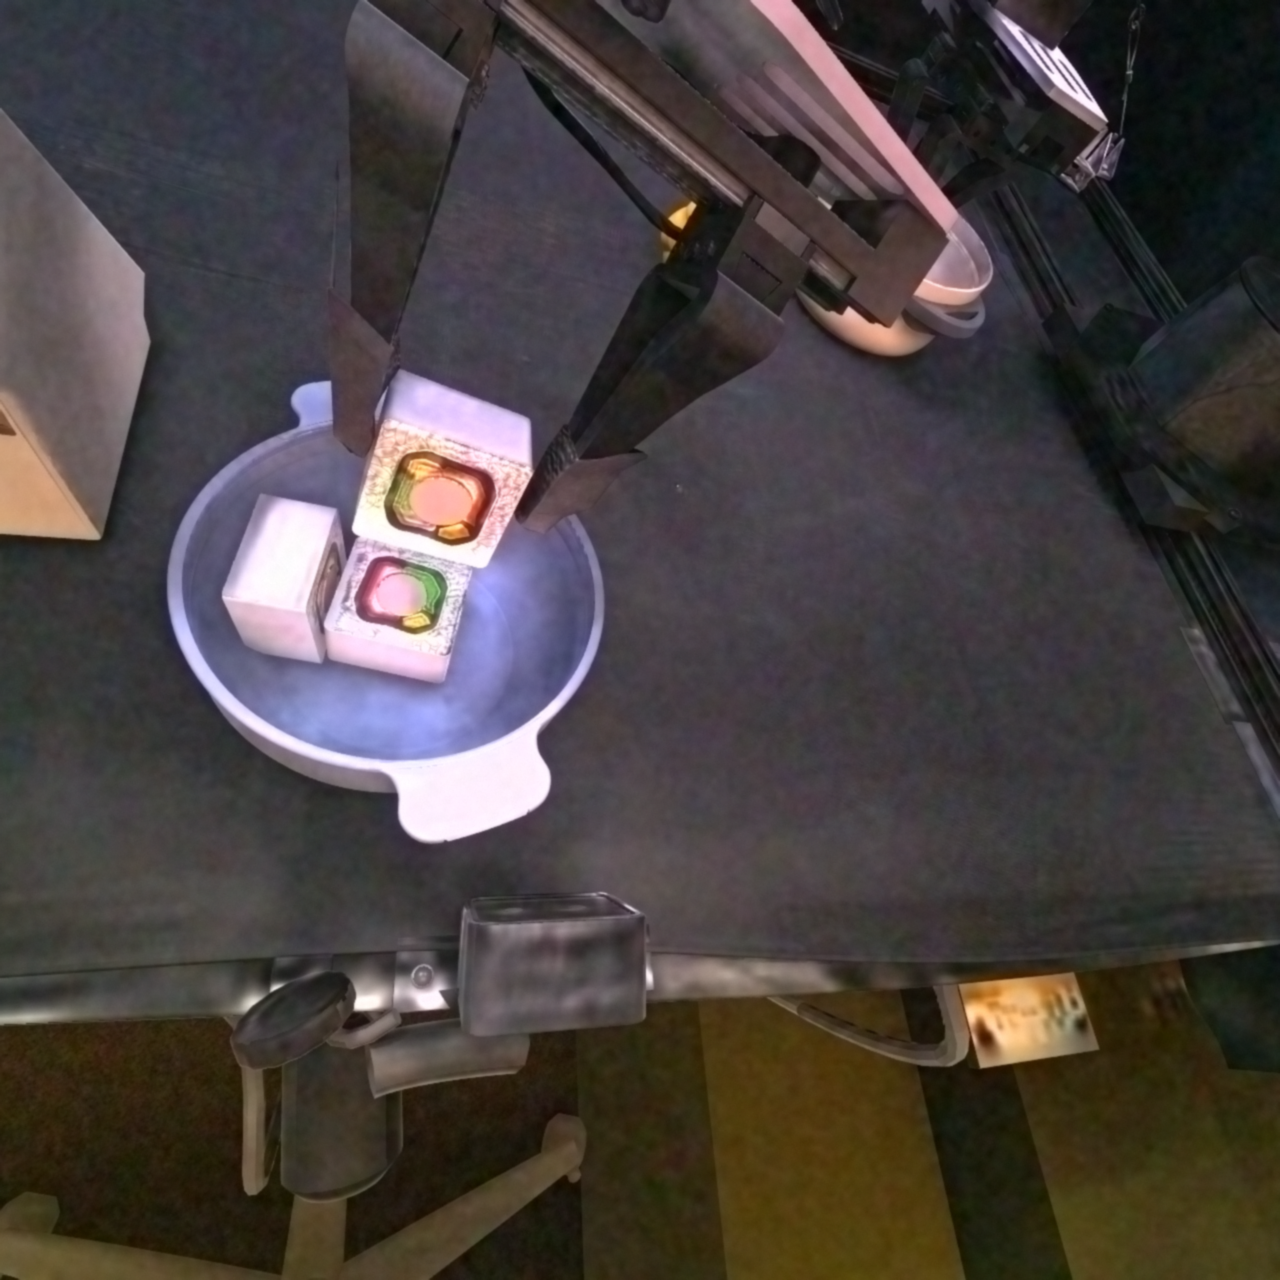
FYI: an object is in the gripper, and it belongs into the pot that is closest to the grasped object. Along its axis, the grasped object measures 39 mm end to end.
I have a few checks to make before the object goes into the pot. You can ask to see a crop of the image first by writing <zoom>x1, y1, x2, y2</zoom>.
<zoom>50, 280, 770, 1000</zoom>
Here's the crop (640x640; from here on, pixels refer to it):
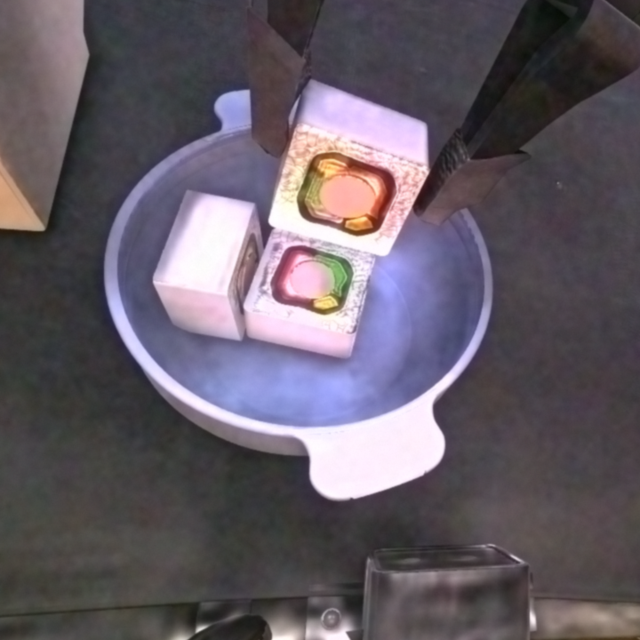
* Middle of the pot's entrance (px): [320, 259]
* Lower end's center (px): [331, 218]
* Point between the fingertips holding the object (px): [346, 191]
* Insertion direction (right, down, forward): [-0.34, 0.46, 0.82]
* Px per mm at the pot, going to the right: 3.2
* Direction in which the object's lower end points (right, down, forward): [-0.48, 0.59, 0.65]
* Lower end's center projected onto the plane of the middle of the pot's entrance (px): [329, 236]
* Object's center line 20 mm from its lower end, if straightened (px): [337, 178]
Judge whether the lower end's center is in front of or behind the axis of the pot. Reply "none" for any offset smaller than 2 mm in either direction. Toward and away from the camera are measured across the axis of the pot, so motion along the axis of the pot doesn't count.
Behind
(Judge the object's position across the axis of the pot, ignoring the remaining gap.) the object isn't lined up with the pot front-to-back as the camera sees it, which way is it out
back, away from the camera
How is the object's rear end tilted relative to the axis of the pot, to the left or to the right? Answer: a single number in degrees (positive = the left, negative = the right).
-10
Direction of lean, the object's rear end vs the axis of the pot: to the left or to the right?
Right
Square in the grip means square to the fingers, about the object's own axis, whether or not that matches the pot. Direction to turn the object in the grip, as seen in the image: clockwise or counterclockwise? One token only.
clockwise
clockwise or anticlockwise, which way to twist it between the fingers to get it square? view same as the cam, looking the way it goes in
clockwise
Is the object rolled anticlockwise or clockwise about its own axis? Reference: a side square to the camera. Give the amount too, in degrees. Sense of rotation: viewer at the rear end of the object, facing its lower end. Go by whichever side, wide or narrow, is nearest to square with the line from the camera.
9° anticlockwise
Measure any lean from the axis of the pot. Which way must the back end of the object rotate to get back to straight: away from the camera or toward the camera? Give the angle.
Toward the camera, 11°
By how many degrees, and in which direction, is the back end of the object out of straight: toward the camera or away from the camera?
11°, away from the camera
